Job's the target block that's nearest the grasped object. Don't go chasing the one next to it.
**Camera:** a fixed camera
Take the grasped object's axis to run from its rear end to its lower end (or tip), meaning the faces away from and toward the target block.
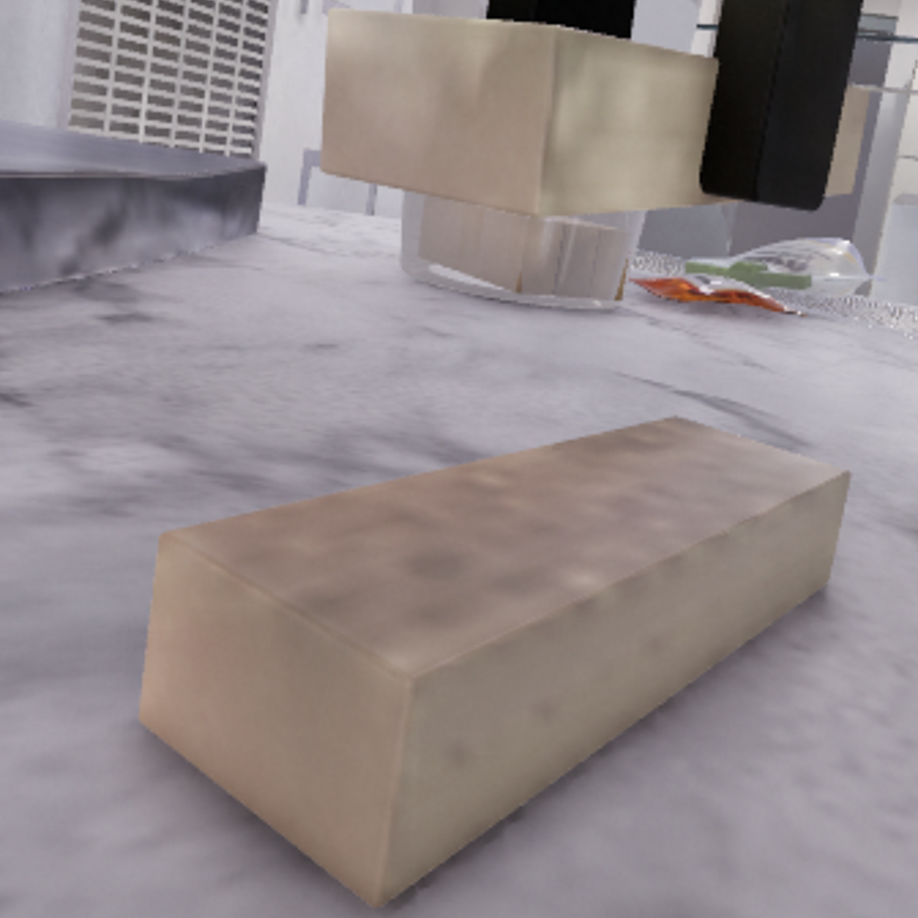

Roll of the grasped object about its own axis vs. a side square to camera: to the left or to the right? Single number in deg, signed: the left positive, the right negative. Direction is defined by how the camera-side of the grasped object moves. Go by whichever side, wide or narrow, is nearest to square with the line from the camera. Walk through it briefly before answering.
Across its lower end, its midline runs from [556, 170] to [741, 203]
Square to the camera, that would run from [537, 173] to [751, 199]
So it's rolled about 30° to the left
=> 30
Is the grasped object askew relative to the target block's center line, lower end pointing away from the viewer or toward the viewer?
Away
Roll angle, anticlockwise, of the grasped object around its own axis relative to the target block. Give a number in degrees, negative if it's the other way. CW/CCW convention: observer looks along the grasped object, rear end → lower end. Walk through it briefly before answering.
Across its lower end, its midline runs from [556, 170] to [741, 203]
Matched to the target block, that would run from [558, 170] to [740, 203]
So it's rolled about 1° anticlockwise
=> 1
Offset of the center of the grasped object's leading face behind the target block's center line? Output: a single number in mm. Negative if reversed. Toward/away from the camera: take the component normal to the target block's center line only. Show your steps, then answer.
Lower end at [643, 186], target block at [597, 492]
Gap along the axis ≈ 29.5 mm
Pushed straight on, it lands at [601, 428]
Its miss has a component of 62.9 px away from the viewer
Scale that way ≈ 2.59 px/mm
Offset = 62.9 / 2.59 = 24.3 mm
=> 24.3
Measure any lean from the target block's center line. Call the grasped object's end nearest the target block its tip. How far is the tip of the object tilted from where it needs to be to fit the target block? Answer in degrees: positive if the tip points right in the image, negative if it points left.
+3°
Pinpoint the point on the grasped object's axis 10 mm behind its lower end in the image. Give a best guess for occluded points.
[654, 99]
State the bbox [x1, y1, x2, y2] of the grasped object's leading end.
[316, 169, 853, 219]
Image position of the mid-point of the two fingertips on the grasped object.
[642, 185]
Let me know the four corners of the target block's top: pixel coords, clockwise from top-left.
[149, 529], [673, 413], [857, 471], [412, 686]
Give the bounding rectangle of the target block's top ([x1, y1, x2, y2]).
[149, 413, 857, 686]
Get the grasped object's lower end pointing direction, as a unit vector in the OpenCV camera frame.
[-0.11, 0.97, 0.22]
